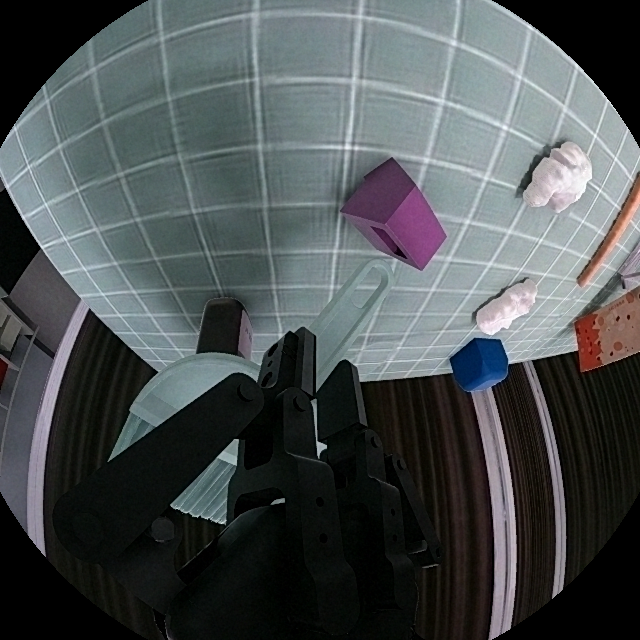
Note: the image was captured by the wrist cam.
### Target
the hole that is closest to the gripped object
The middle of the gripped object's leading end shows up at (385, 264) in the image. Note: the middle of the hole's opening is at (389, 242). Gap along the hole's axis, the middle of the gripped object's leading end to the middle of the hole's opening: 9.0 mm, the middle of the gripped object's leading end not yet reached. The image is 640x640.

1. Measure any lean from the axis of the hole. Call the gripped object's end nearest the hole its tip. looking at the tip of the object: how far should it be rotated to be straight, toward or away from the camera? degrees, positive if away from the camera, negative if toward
-13.3°
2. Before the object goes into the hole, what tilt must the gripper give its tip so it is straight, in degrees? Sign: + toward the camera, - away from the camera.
+13.3°
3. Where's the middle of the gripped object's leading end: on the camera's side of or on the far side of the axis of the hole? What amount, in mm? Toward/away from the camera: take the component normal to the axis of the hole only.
Far side, 6.3 mm
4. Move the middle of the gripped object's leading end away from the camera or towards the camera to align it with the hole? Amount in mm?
Towards, 6.3 mm
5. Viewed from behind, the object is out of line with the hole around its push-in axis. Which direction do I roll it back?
Clockwise
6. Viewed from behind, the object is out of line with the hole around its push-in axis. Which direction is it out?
Counterclockwise
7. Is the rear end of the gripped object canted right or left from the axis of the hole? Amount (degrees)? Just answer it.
Right, 0.6°
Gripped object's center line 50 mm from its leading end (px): (327, 339)
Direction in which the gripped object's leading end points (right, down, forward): [0.62, -0.78, 0.08]
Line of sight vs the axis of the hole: 75.3°
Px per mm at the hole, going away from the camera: 0.5
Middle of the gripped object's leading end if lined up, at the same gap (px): (379, 256)
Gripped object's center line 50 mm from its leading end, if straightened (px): (327, 337)
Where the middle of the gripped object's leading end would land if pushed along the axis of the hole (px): (395, 251)
